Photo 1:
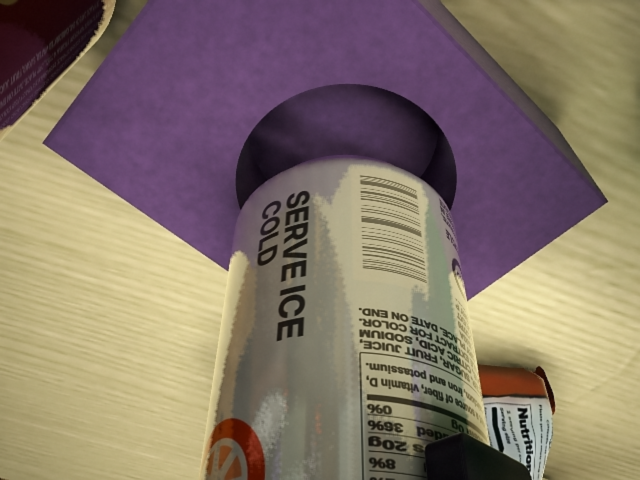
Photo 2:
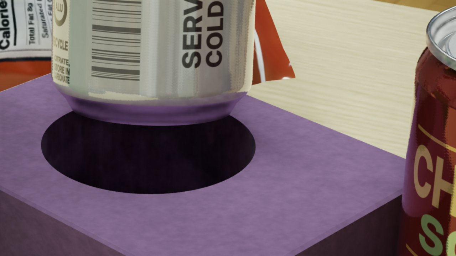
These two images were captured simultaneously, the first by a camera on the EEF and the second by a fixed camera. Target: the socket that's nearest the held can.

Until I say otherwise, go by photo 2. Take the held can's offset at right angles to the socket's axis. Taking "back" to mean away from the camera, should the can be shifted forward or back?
forward
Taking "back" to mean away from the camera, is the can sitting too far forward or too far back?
too far back
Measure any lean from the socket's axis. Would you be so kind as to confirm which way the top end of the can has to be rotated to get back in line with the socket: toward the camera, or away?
Toward
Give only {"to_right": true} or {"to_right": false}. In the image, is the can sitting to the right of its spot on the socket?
{"to_right": true}
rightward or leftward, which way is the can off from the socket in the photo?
rightward
